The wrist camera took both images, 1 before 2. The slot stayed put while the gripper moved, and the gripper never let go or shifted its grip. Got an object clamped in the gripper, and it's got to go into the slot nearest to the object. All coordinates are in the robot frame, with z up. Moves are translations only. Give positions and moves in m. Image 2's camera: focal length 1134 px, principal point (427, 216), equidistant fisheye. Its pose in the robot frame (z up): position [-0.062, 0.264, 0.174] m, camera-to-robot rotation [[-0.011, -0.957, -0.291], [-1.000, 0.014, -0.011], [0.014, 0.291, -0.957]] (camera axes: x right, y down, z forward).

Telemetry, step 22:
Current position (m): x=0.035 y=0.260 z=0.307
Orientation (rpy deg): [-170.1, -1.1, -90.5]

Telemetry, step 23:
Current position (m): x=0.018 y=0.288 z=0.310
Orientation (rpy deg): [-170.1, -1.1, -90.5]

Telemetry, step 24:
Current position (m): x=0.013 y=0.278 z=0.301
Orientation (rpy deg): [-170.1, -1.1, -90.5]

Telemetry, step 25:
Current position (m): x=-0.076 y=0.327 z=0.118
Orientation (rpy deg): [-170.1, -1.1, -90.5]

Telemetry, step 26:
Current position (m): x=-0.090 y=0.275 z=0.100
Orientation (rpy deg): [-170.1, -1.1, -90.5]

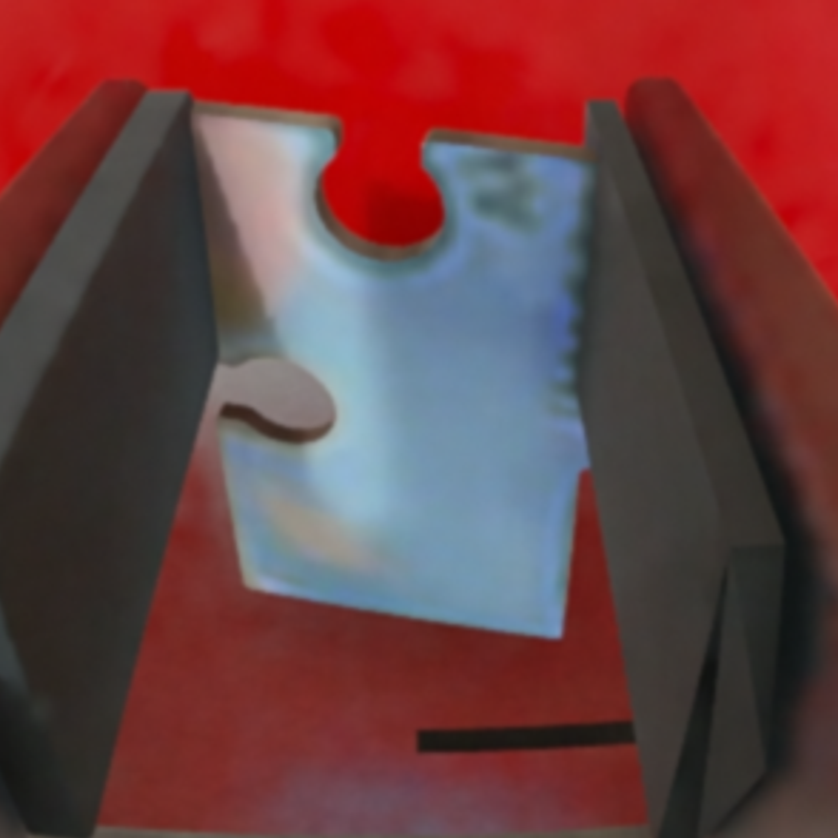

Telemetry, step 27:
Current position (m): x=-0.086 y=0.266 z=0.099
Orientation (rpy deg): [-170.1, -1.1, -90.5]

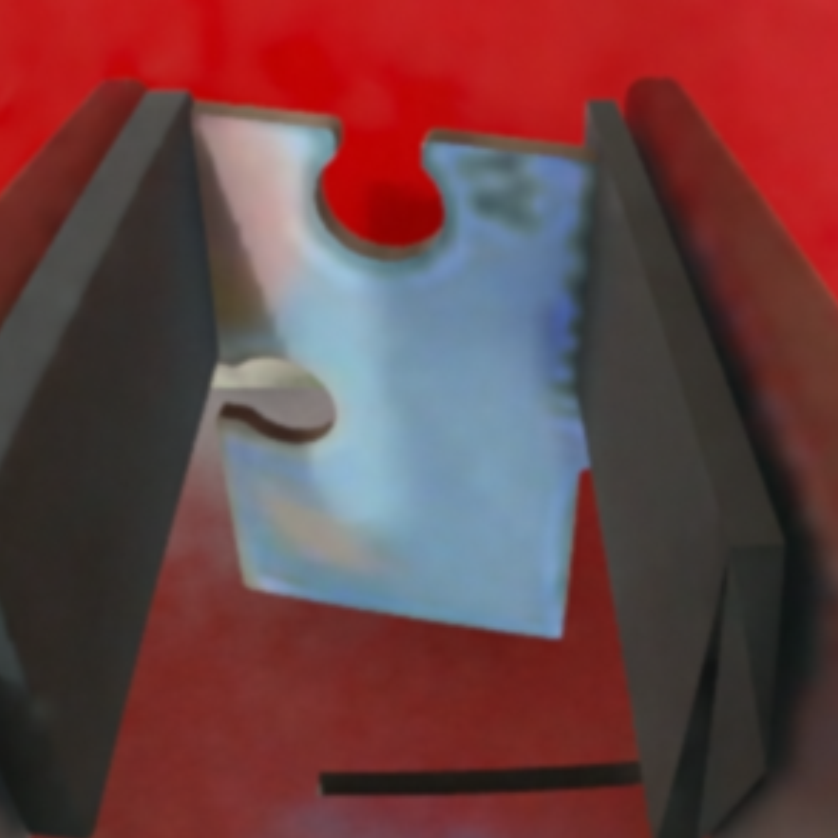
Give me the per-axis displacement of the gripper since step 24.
x=-0.099 y=-0.012 z=-0.202

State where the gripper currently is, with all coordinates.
x=-0.086 y=0.266 z=0.099

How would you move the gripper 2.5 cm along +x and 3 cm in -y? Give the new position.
x=-0.061 y=0.236 z=0.099
